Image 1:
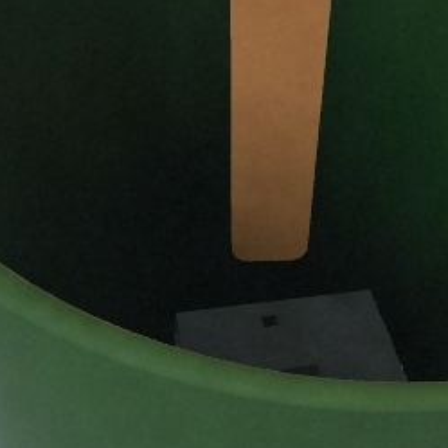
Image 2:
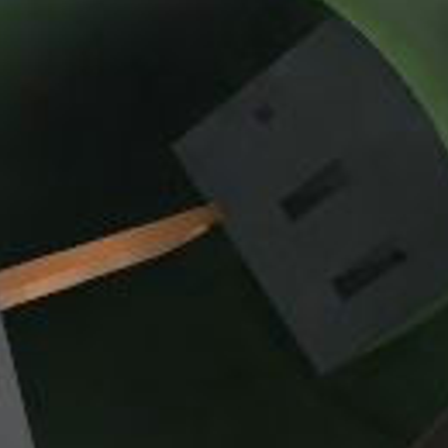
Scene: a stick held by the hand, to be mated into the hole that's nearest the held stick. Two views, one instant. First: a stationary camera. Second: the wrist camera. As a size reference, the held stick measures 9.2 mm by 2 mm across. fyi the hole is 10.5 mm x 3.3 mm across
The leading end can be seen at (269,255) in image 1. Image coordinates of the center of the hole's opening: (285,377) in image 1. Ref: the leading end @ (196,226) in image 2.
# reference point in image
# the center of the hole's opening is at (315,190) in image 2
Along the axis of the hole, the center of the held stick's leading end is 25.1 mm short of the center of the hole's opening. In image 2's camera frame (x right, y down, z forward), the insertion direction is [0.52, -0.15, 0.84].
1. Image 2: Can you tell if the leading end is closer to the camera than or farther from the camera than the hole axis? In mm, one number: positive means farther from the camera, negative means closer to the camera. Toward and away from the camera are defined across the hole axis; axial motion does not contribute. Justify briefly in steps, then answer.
Image 2: leading end at (196,226), hole at (315,190)
Image 1: leading end at (269,255), hole at (285,377)
Let g be the gap along the axis, d the offset away from image 2's camera, and s the offset downward in image 2
s ≈ -0.2 mm
In image 2 it looks 14.3 mm out along the axis: 0.44 g + 0.9 d = 14.3
In image 1 it looks 15.6 mm out along the axis: 0.61 g + 0.01 d - 0.79 s = 15.6
Solving: g = 25.3 mm, d = 3.5 mm
Final answer: 3.5
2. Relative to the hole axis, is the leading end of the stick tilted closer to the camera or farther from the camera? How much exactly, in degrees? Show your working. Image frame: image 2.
If it were straight, the stick would be seen about 30° from end-on
It's seen about 31° from end-on
Its rear end leans 31 - 30 = 1° farther from the camera, so its leading end points closer to the camera
Final answer: 1° closer
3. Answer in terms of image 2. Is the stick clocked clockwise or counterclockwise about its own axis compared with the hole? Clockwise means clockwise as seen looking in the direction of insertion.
Clockwise
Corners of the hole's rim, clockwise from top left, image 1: (248,375), (317,364), (322,380), (252,392)
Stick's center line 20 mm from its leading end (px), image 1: (275,125)
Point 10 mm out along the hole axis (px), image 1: (290,335)
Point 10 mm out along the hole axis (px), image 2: (280,201)
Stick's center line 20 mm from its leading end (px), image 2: (105,256)
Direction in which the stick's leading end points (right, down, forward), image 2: [0.53, -0.17, 0.83]
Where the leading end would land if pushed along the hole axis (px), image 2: (289,197)
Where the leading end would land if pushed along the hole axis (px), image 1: (261,374)
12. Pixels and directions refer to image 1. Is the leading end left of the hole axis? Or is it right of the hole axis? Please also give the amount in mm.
3.7 mm left
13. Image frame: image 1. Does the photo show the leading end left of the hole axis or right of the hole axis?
Left
